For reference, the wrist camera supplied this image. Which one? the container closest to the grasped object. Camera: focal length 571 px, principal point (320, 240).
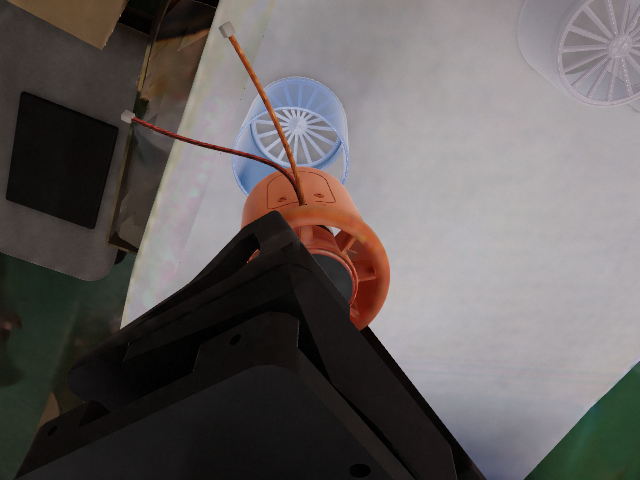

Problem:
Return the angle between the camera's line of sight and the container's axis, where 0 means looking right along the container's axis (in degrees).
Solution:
24
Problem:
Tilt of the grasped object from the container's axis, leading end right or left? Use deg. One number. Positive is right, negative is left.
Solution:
-7
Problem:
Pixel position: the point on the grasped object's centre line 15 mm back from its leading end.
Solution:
(301, 234)
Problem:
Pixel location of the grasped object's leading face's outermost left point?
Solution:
(242, 213)
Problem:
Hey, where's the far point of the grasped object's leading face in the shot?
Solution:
(291, 268)
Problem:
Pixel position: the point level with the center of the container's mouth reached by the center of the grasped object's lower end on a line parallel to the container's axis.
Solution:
(302, 188)
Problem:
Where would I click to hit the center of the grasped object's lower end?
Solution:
(298, 219)
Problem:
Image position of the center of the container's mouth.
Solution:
(290, 164)
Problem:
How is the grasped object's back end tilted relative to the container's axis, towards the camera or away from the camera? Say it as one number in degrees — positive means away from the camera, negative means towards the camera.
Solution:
-6
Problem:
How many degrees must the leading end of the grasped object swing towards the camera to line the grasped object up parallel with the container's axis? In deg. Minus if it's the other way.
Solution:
6
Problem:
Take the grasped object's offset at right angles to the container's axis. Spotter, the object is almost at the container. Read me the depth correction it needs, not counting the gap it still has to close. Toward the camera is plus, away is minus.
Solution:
+11.7 mm
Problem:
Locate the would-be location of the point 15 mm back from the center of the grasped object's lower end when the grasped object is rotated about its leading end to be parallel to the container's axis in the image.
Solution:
(296, 237)
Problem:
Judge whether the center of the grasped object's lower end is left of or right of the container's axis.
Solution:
right
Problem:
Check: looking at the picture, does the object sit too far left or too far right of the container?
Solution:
Too far right
